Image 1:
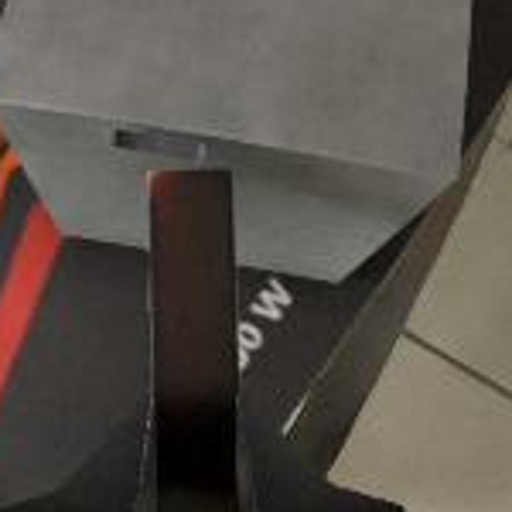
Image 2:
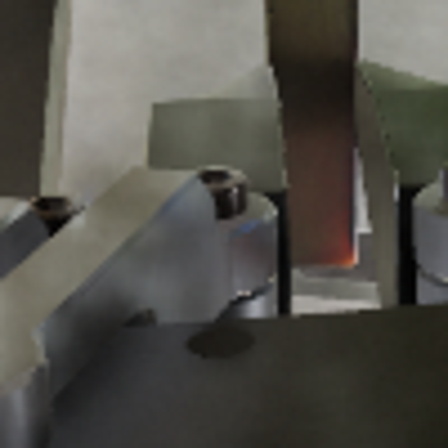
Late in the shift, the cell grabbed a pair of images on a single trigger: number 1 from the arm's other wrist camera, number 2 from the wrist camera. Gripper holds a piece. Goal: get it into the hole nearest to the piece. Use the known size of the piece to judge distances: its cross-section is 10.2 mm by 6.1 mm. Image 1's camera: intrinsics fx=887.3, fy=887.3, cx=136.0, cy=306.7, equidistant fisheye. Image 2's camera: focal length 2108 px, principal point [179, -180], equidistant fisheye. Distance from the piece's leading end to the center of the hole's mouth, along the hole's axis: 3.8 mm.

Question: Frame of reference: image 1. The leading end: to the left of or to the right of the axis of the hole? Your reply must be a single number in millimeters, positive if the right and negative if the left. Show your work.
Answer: Leading end at [190, 174], hole at [156, 145]
Gap along the axis ≈ 3.8 mm
Pushed straight in, it lands at [195, 144]
Its miss has a component of 38.3 px to the right
Scale that way ≈ 8.07 px/mm
Offset = 38.3 / 8.07 = 4.7 mm
=> 4.7

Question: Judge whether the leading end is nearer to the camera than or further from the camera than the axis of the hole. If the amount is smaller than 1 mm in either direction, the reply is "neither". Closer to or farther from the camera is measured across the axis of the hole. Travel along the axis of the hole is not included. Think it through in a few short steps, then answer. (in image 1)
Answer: Image 1: leading end at [190, 174], hole at [156, 145]
Image 2: leading end at [314, 250], hole at [346, 255]
Let g be the gap along the axis, d the offset away from image 1's camera, and s the offset to the right in image 1
s ≈ 4.7 mm
In image 1 it looks 2.7 mm out along the axis: 0.95 g + 0.3 d - 0.01 s = 2.7
In image 2 it looks -0.6 mm out along the axis: 0.64 g + 0.75 d - 0.18 s = -0.6
Solving: g = 3.8 mm, d = -2.9 mm
=> nearer

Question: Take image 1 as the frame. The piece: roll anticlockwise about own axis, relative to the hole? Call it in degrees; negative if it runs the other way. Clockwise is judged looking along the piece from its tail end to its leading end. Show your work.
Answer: Across its leading end, its midline runs from [148, 175] to [232, 173]
Matched to the hole, that would run from [148, 175] to [231, 173]
So it's rolled about 1° anticlockwise
=> 1

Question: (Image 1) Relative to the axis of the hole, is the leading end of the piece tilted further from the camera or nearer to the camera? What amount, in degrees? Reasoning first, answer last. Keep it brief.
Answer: If it were straight, the piece would be seen about 74° from end-on
It's seen about 74° from end-on
Its tail end leans 74 - 74 = 0°
=> 0°

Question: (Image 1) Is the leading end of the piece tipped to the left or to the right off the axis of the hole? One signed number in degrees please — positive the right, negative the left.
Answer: -11

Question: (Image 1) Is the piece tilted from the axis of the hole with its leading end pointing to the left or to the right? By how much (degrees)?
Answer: 11° left
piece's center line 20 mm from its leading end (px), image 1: [194, 338]
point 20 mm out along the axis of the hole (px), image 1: [127, 300]
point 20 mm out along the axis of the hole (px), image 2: [380, 151]
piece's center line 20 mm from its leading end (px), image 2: [313, 142]
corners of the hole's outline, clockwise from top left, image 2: [298, 226], [391, 235], [394, 284], [300, 275]
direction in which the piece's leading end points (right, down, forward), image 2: [0.05, 0.77, 0.64]
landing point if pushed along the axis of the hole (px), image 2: [308, 269]
